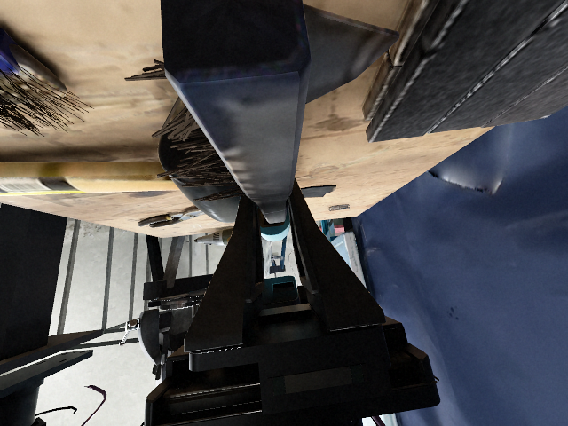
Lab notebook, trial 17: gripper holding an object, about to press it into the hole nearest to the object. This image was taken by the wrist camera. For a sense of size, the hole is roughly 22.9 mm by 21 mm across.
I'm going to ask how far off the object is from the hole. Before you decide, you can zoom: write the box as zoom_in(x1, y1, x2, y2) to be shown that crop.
zoom_in(240, 150, 340, 250)
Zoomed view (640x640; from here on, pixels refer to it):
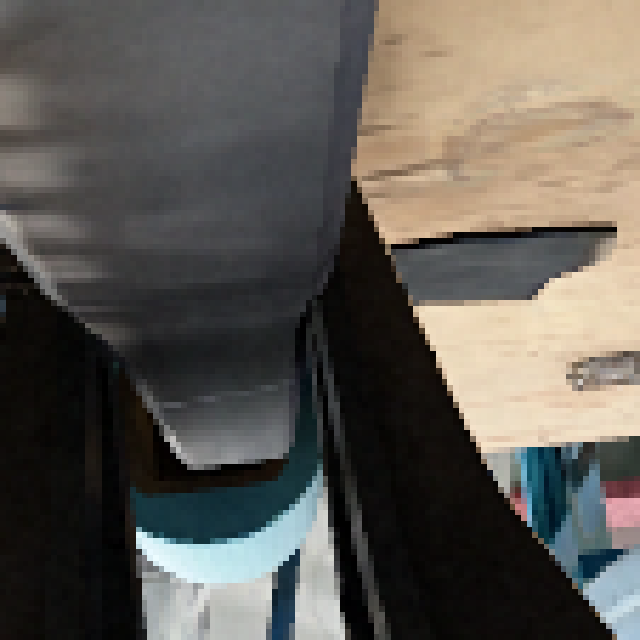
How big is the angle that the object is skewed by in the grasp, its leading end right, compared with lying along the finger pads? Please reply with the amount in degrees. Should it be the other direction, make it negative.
0
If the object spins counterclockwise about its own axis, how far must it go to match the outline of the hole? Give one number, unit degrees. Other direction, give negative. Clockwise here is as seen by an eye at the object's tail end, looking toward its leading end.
-1
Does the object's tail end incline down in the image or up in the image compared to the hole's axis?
down
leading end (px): [231, 411]
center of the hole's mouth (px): [201, 417]
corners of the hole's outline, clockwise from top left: [130, 366], [260, 351], [273, 468], [140, 483]
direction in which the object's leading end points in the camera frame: [-0.01, 0.17, 0.99]
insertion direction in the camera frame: [0.00, 0.25, 0.97]
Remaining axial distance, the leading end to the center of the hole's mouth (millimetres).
Can't tell exactly when looking along the axis: roughly 0 to 10 mm. A side view would help.
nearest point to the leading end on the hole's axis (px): [198, 408]
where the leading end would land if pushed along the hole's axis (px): [232, 419]
